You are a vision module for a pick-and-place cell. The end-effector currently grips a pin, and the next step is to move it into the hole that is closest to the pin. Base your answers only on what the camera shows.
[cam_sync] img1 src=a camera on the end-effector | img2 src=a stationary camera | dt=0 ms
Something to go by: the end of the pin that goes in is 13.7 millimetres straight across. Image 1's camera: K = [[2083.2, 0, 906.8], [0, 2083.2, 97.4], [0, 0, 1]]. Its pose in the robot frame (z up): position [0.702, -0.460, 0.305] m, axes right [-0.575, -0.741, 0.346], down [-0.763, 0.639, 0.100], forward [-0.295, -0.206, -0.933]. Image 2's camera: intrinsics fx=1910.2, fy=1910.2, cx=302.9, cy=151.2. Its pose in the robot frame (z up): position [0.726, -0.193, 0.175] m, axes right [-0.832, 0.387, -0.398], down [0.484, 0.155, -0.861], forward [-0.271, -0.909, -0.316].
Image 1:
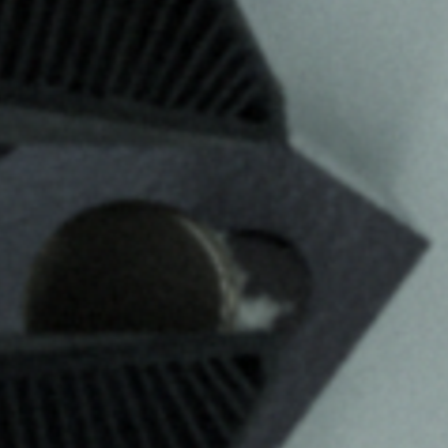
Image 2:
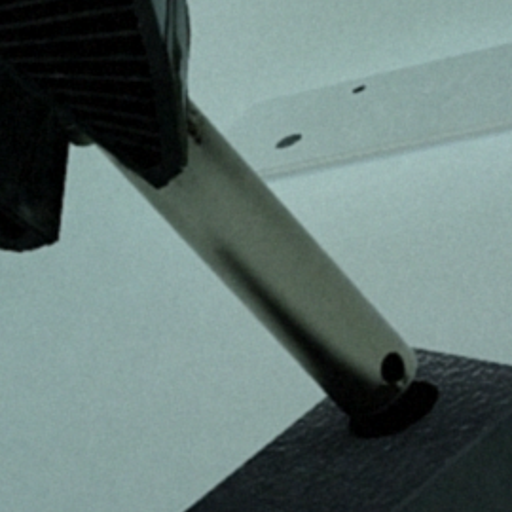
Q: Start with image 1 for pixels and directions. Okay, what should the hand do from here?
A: Swing the pin's back end 11.8° to the right and 11.0° toward the bottom of the picture, pivoting on its leading end. Then slide it straight in.

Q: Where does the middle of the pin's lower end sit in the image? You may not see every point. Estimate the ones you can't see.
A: (251, 296)

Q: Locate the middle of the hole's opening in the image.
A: (250, 289)

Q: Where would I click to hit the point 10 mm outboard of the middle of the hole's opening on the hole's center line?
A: (254, 305)

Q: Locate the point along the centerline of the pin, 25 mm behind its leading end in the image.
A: (211, 298)

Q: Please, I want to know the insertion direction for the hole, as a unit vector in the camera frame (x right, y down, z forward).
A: [-0.35, -0.10, 0.93]

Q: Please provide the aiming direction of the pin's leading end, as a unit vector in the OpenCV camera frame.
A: [-0.14, 0.09, 0.99]

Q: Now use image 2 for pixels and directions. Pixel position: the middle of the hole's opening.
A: (393, 409)

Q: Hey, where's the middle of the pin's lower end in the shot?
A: (381, 384)

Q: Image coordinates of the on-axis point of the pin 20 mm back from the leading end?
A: (300, 295)

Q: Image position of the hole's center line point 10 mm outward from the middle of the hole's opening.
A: (367, 353)

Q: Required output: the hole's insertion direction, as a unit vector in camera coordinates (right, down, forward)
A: [0.40, 0.86, 0.32]

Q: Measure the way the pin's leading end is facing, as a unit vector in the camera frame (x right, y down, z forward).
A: [0.59, 0.69, 0.42]

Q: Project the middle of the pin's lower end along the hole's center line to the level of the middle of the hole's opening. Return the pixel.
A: (393, 409)

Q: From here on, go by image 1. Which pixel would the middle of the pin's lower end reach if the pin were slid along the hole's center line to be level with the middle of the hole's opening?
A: (249, 289)

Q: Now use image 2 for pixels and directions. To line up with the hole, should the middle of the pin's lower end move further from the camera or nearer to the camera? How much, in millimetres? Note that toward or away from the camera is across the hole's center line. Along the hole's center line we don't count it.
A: 0.0 mm
